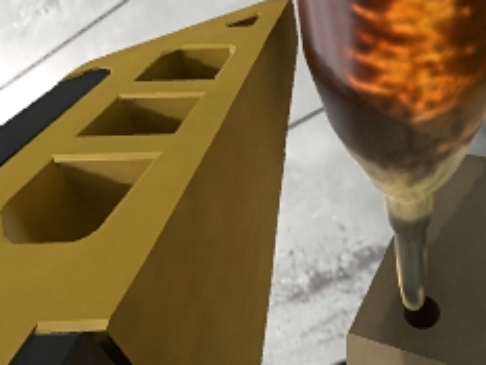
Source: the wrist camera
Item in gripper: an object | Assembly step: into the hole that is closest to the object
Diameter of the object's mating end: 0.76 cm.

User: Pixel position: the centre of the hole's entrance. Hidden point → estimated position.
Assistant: (421, 311)

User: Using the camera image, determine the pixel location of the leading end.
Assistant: (413, 298)

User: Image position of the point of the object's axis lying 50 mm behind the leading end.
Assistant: (403, 141)

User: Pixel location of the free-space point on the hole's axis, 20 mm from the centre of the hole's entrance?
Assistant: (420, 228)

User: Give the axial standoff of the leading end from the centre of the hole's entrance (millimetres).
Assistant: 3.3 mm

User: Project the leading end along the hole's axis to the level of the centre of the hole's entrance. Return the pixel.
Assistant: (413, 312)

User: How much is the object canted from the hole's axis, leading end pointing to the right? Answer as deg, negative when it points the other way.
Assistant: 2

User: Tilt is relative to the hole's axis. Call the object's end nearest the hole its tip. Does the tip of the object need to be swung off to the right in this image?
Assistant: No.

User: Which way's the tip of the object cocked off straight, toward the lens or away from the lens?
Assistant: Away

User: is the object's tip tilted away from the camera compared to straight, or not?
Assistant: yes
